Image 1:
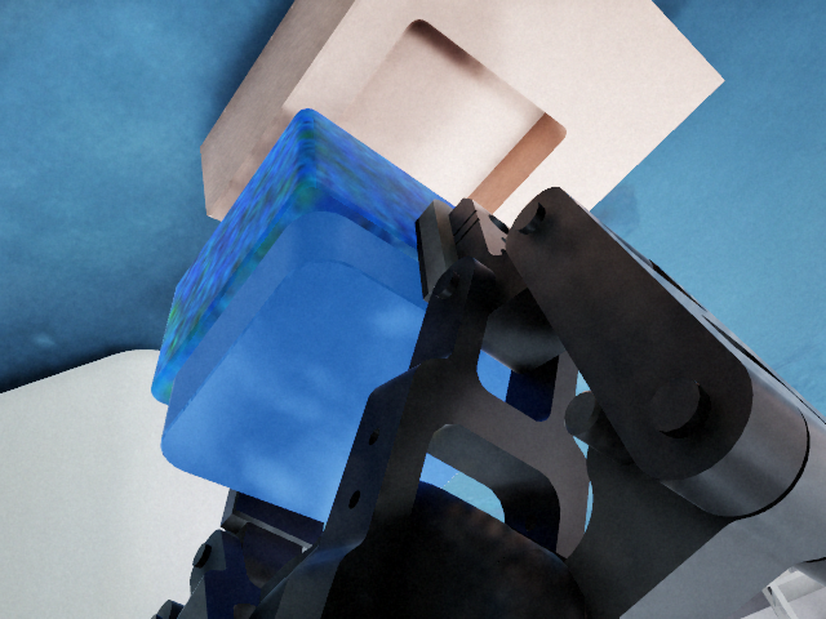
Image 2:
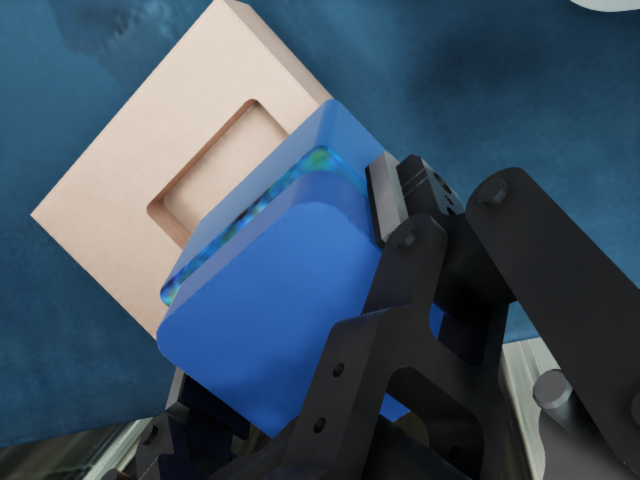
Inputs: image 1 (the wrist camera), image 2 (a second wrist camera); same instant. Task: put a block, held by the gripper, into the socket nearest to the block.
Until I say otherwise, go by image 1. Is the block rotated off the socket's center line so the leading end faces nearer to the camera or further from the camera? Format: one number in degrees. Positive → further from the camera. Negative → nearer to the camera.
12

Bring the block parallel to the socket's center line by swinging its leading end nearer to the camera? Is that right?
Yes

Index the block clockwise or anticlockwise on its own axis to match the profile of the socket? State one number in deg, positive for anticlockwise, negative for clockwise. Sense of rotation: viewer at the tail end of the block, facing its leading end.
1

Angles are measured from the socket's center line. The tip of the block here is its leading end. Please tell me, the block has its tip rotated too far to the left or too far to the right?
Too far to the right.

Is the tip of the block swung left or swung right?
It's swung right.

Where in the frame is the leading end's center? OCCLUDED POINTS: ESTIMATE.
x=337, y=264

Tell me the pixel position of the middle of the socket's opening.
x=428, y=164

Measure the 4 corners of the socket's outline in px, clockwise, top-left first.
x=416, y=13, x=571, y=131, x=437, y=272, x=278, y=199

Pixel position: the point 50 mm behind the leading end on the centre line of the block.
x=349, y=385

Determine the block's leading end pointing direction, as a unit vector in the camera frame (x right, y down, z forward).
[-0.14, -0.58, 0.80]

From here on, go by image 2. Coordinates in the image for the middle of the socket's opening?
x=254, y=217

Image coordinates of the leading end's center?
x=330, y=231

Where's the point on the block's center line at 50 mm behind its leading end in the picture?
x=318, y=322

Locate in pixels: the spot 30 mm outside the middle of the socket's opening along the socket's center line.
x=229, y=239

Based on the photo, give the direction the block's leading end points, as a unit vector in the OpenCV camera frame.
[0.08, -0.48, 0.88]

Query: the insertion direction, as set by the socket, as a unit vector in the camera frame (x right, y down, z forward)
[0.18, -0.29, 0.94]

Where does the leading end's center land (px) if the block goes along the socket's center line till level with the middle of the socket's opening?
x=342, y=210

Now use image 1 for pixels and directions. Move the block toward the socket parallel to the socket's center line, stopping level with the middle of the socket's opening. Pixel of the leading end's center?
x=320, y=202
